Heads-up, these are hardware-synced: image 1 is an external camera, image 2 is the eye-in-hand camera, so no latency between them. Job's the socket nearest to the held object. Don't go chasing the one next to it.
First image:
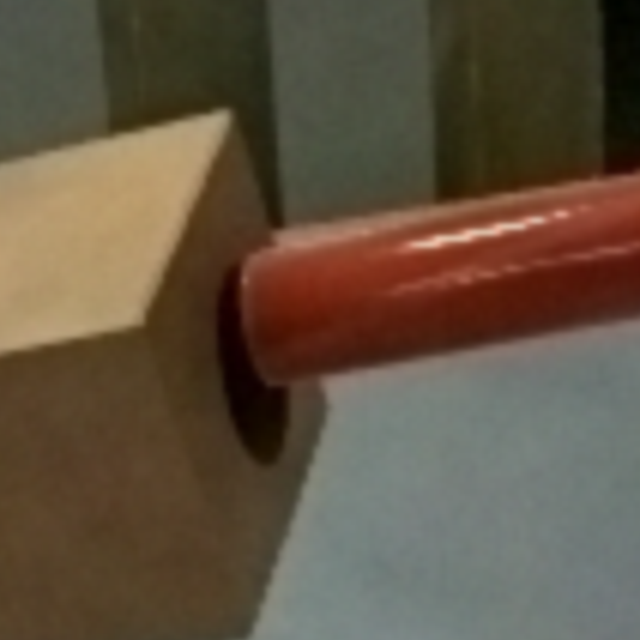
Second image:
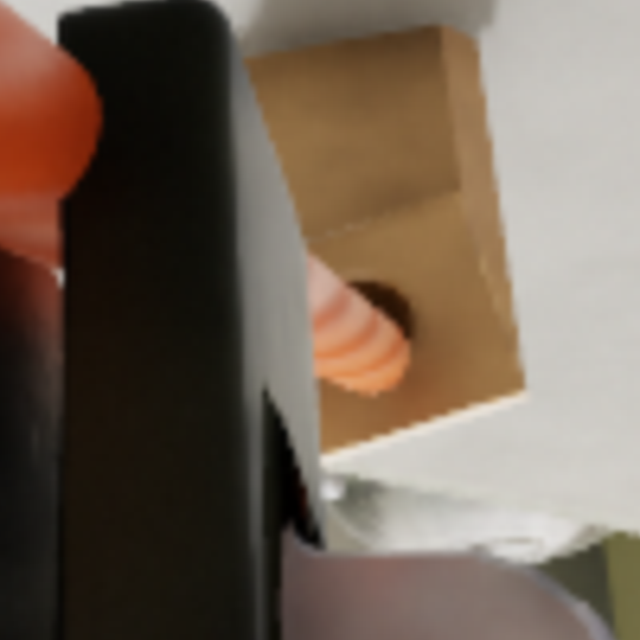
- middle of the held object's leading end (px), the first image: (260, 321)
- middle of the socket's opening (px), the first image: (253, 365)
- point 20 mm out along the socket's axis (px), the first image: (558, 306)
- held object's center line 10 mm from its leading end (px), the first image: (412, 291)
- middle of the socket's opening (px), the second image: (352, 327)
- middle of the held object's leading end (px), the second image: (370, 354)
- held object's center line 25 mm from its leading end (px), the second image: (347, 340)
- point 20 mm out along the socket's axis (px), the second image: (338, 316)
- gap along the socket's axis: 1.8 mm
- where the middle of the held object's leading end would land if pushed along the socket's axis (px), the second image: (371, 355)
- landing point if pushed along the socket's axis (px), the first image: (234, 326)
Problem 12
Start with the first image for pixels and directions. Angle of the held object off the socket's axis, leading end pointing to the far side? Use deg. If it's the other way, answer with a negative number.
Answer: -1
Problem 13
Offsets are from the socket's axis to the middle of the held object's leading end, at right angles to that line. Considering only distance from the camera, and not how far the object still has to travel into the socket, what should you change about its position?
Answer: Move it farther from the camera
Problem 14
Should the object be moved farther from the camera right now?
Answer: Yes
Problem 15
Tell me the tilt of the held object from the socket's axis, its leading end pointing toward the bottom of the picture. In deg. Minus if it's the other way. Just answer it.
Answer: 0
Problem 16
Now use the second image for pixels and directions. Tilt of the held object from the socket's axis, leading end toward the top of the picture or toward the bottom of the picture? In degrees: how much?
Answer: 1° down
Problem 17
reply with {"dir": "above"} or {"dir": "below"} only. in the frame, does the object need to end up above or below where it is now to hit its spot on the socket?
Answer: {"dir": "above"}
